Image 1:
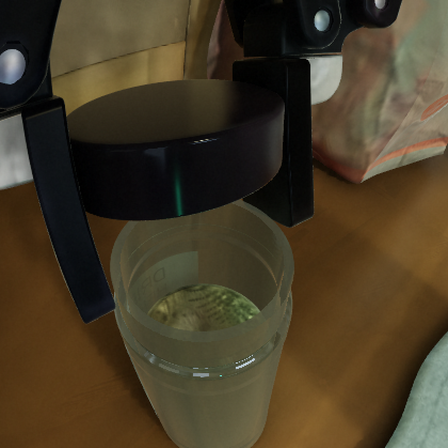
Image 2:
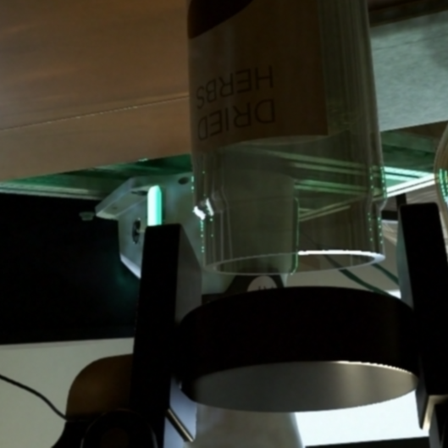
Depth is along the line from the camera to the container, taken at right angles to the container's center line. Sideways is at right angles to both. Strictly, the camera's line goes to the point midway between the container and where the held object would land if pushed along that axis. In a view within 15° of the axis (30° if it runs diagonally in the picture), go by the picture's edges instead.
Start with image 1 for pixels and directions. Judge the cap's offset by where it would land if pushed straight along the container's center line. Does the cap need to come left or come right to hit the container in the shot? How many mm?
Right, 5.8 mm

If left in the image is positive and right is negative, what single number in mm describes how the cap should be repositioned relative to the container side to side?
-5.8 mm

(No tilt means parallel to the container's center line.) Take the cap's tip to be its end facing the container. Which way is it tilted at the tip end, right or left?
right

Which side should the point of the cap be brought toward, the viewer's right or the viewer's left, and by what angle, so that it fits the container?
The viewer's left, 6°

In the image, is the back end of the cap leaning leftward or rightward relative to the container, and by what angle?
Leftward, 6°

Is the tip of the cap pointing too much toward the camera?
Yes

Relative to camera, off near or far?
Far

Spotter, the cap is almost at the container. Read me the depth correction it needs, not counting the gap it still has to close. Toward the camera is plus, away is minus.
+12.9 mm
